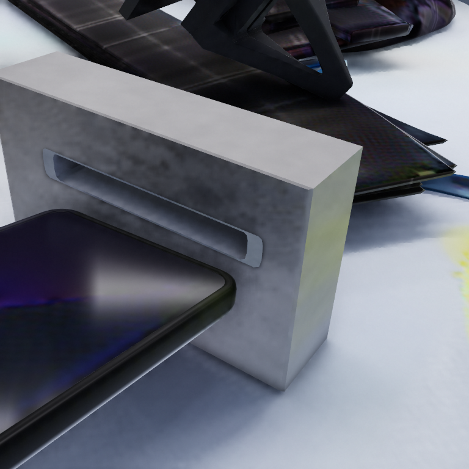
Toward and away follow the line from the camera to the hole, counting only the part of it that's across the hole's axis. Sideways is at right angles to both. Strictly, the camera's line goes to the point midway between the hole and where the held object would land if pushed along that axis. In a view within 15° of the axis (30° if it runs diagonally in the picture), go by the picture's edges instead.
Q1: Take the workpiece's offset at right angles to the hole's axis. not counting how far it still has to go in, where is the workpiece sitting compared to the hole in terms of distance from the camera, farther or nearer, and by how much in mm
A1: farther, 6.5 mm

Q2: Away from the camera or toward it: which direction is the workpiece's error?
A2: Away from the camera.

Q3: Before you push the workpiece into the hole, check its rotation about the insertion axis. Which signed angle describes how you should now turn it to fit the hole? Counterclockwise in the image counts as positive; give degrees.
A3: -3.3°

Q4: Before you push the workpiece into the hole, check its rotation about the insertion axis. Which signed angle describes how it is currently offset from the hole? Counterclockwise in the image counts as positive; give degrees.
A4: +3.3°

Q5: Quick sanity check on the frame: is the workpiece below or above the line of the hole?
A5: Below

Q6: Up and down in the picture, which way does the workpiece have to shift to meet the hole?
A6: Up

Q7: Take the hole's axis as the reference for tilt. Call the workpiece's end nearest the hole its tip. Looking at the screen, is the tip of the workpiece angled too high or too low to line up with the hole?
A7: Too low

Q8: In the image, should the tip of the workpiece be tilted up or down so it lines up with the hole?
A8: up

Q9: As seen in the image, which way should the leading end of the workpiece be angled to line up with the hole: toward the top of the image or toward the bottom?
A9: top

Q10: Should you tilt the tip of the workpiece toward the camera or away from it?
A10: toward

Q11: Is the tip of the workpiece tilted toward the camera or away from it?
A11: away
